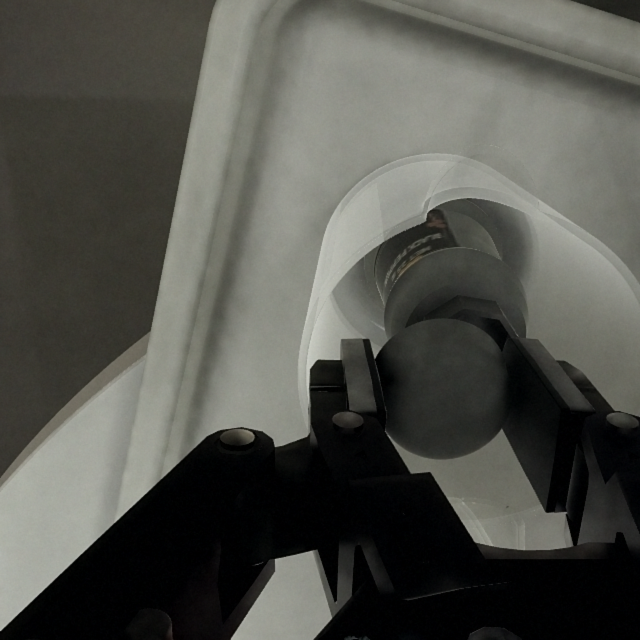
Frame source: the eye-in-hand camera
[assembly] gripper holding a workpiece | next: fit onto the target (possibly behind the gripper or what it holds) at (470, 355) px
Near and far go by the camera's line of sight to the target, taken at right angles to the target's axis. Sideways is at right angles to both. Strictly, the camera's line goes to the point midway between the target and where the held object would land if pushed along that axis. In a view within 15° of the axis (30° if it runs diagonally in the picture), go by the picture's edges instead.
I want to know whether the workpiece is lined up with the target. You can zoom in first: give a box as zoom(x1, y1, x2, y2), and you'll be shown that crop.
zoom(300, 230, 620, 550)
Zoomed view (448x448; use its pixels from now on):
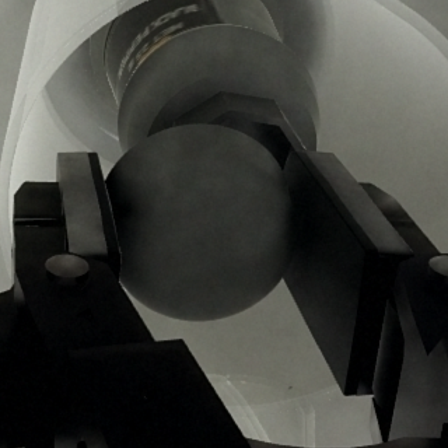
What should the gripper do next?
Move the workpiece 9.3 mm to the right and 4.3 mm away from the viewer. Then guide it straight on.
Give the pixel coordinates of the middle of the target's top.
(239, 175)
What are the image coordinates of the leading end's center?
(192, 213)
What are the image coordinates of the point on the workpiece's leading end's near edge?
(162, 130)
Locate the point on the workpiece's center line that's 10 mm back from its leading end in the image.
(204, 243)
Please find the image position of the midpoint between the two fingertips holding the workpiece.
(187, 209)
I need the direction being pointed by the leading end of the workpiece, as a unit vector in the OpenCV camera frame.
[-0.03, -0.39, 0.92]
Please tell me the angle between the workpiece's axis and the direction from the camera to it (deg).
29.7
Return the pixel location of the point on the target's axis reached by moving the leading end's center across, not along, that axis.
(255, 216)
